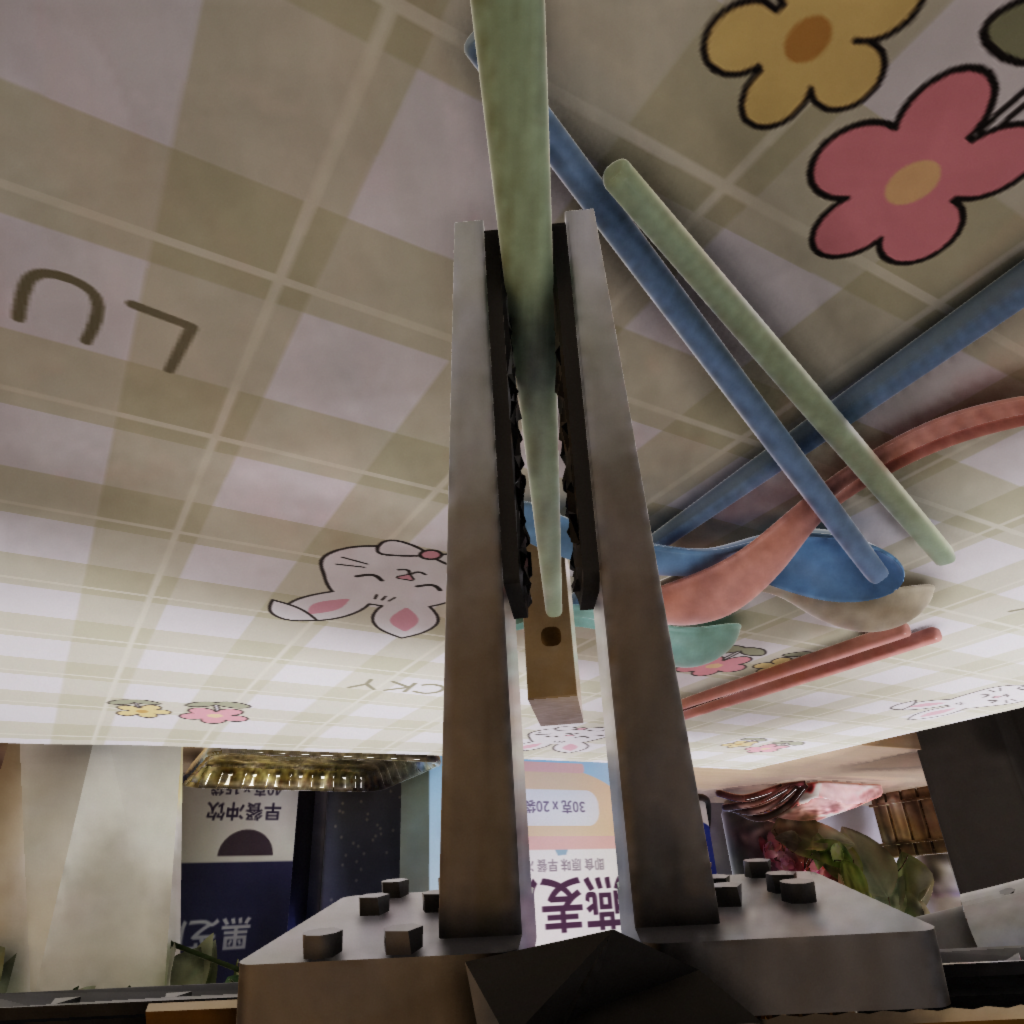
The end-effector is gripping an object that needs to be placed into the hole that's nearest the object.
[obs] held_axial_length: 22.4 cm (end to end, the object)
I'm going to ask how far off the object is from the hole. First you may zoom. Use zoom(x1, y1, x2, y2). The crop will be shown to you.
zoom(510, 590, 610, 690)
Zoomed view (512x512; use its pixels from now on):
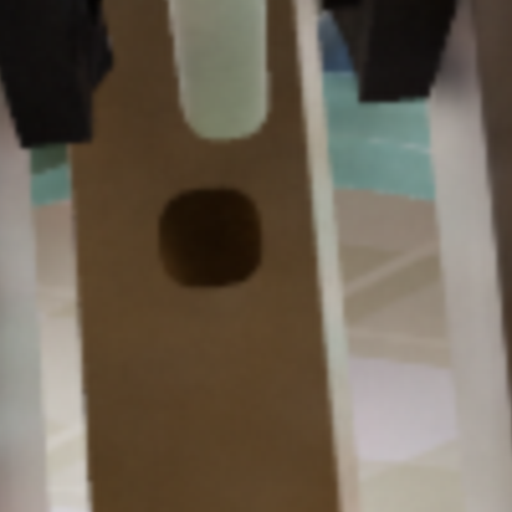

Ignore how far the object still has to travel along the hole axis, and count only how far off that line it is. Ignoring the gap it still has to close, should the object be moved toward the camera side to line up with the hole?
Yes
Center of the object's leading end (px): [225, 105]
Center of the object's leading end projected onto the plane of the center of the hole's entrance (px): [249, 203]
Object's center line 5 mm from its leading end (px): [222, 74]
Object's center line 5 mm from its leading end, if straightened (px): [217, 74]
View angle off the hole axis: 18.9 deg

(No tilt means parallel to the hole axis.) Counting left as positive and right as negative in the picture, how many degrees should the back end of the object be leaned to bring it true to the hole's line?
3.3°

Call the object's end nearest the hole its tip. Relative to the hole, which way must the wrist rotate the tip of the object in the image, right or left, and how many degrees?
Right, 3.3 degrees
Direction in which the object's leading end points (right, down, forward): [0.08, 0.46, 0.88]
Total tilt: 3.4 deg
